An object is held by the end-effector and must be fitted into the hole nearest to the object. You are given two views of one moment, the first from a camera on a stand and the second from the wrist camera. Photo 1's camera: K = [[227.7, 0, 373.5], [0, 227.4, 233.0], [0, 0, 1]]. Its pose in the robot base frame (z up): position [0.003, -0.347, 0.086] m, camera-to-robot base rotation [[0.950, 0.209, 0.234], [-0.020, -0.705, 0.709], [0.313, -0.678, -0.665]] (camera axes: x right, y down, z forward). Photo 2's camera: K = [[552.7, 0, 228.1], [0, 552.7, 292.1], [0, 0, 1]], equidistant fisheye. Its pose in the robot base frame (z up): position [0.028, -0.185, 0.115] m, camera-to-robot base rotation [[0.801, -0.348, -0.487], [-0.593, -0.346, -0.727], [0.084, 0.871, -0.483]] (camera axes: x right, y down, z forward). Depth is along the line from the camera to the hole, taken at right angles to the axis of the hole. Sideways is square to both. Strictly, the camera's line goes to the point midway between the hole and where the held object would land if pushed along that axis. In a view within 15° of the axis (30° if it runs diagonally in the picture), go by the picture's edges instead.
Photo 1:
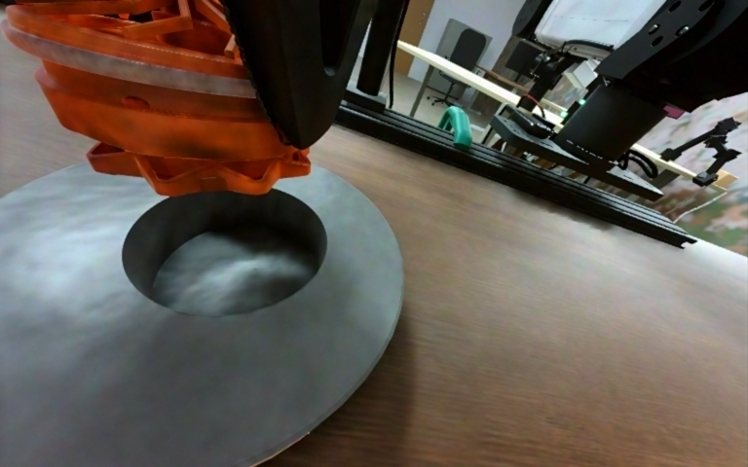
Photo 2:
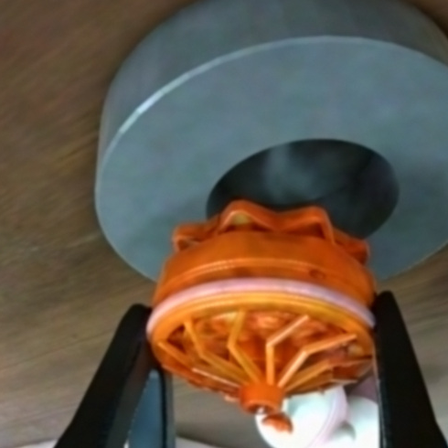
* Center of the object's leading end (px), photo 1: (222, 153)
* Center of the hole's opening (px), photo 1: (242, 233)
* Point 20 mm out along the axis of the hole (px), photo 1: (236, 180)
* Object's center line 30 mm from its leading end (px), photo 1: (195, 8)
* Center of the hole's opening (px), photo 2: (304, 208)
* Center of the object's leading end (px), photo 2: (267, 265)
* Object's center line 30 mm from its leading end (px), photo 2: (262, 381)
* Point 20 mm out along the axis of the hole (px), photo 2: (316, 271)
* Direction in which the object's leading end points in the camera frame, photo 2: [0.07, -0.85, 0.51]
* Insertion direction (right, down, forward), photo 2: [-0.08, -0.87, 0.48]
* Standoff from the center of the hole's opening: 0.0197 m
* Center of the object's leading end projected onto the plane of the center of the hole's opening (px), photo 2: (258, 201)
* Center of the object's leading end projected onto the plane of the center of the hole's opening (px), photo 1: (230, 206)

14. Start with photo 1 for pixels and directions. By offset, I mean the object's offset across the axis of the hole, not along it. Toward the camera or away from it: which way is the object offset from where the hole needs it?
Away

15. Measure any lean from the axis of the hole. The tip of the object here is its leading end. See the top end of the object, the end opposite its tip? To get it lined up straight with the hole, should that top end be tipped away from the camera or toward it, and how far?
Toward the camera, 8.8 degrees.

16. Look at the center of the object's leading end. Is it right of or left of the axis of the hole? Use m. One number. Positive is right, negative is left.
-0.0025

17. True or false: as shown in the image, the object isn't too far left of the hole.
False

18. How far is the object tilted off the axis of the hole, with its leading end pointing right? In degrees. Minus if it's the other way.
2.5

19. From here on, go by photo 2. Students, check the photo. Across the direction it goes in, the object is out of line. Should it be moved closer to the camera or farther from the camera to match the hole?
Farther
